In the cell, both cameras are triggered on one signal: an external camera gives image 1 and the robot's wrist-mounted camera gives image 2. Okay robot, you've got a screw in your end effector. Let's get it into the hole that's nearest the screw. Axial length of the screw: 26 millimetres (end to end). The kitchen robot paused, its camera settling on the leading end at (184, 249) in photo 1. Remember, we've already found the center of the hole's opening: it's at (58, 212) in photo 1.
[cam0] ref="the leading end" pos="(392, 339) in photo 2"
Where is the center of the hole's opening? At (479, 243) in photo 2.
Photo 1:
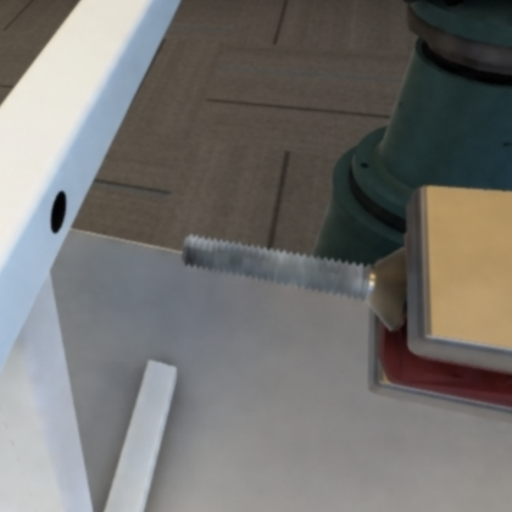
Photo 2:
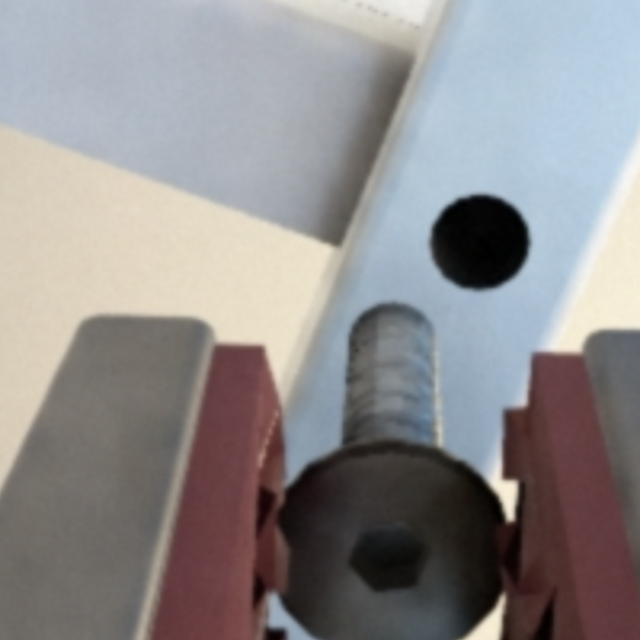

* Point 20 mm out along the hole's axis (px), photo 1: (201, 237)
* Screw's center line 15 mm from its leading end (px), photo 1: (303, 271)
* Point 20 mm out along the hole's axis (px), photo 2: (487, 358)
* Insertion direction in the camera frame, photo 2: [0.02, -0.41, 0.91]
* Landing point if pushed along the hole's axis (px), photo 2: (398, 240)
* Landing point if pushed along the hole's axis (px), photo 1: (65, 227)
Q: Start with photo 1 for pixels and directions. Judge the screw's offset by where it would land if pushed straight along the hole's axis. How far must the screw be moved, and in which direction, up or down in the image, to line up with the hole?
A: 2.1 mm up
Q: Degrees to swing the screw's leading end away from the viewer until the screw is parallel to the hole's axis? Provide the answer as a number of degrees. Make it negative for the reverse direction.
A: -1
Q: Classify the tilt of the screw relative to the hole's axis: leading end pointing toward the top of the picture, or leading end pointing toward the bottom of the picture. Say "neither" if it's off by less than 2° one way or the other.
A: neither
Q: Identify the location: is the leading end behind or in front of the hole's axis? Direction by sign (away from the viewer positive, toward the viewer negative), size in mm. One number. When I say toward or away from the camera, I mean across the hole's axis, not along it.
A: 4.7
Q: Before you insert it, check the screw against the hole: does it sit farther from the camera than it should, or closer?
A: Farther
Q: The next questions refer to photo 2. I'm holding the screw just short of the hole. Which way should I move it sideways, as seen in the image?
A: Right.
